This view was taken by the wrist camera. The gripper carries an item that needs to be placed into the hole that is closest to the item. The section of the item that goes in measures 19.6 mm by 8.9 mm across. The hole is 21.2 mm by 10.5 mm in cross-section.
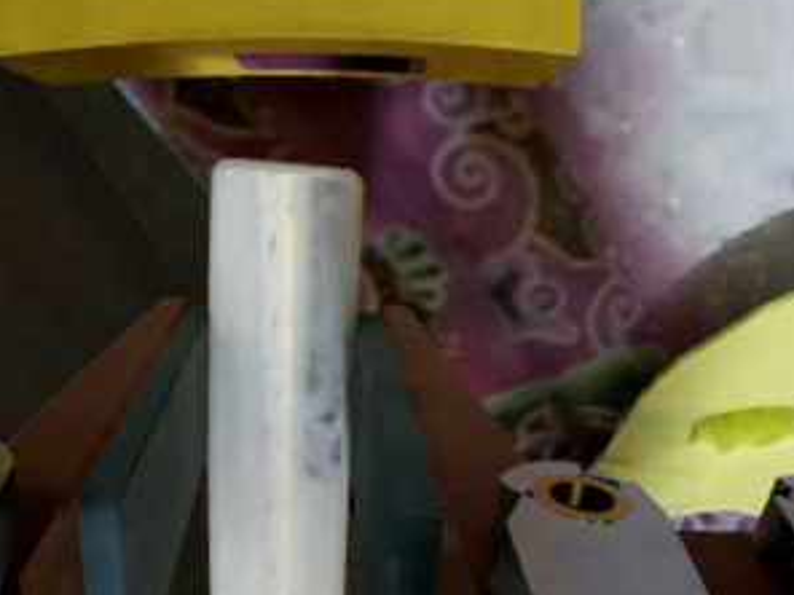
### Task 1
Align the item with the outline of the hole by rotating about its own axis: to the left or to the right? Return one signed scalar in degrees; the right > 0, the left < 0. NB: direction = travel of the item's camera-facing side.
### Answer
-4
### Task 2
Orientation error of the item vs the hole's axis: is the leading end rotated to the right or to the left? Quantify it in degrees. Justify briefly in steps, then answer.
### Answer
Leading end at (286, 160)
50 mm back along its center line: (274, 518)
If it were straight, that would be at (277, 517)
The difference has a component of 3.0 px to the left
At about 6.94 px/mm, that's 3.0 / 6.94 = 0.4 mm
Its tail end leans asin(0.4 / 50) = 0° that way
Final answer: 0 degrees
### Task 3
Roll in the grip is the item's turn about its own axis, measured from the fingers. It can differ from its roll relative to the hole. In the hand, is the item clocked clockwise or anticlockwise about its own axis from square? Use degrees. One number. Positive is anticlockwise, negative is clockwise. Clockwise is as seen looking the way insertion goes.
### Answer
+1
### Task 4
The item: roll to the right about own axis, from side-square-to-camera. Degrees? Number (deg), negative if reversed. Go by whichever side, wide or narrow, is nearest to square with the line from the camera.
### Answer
-3
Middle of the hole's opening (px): (331, 62)
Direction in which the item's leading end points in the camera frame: [0.04, -0.95, -0.30]
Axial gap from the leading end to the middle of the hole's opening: 14.7 mm
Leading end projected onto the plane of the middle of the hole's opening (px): (289, 54)
